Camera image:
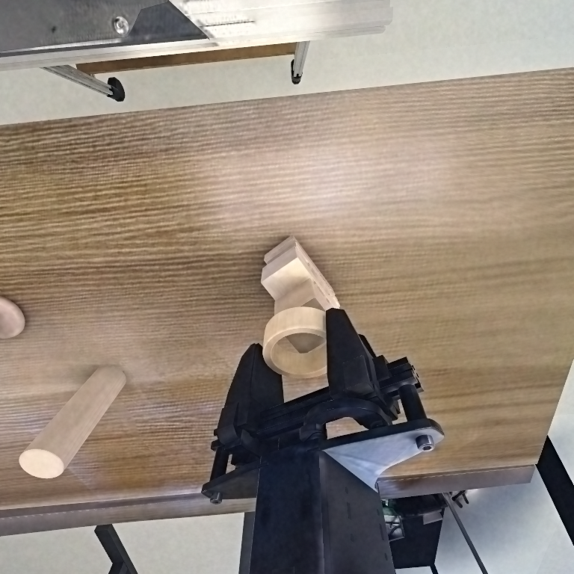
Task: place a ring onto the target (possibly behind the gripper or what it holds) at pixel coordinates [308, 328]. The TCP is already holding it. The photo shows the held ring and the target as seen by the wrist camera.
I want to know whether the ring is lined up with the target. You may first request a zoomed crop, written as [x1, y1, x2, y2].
[230, 260, 380, 410]
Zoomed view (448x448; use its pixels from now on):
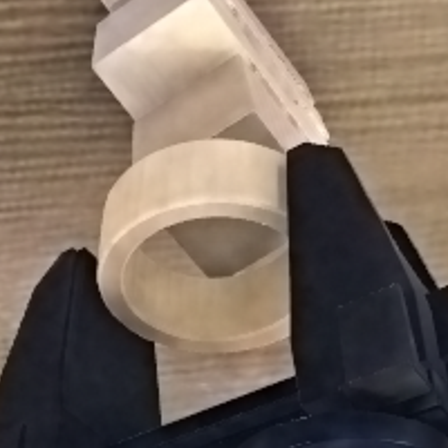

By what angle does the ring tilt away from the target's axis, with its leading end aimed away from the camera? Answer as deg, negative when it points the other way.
-15

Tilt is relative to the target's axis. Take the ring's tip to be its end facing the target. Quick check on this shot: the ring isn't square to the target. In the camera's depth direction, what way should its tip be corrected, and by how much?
Away from the camera, 15°

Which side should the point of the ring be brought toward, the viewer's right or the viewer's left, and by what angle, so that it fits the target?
The viewer's left, 5°

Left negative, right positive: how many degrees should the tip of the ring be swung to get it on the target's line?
-5°

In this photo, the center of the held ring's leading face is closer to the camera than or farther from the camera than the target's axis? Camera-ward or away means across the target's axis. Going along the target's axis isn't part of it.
closer

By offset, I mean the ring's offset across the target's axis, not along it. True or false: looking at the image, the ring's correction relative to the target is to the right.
True

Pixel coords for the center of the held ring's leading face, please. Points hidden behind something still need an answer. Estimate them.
(214, 221)

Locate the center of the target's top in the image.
(233, 203)

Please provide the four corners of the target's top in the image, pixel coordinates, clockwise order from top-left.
(128, 189), (254, 107), (336, 216), (214, 290)

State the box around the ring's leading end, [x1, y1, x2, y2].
[103, 138, 325, 292]

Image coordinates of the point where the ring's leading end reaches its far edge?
(229, 292)

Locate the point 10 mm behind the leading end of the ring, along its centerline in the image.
(215, 263)

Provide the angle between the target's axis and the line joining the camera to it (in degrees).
31°

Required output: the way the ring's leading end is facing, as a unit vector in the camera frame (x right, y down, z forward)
[0.02, -0.61, 0.79]

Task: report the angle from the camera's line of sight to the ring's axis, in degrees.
47°

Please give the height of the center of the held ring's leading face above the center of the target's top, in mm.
7 mm

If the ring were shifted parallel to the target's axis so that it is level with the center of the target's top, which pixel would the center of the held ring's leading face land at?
(211, 202)
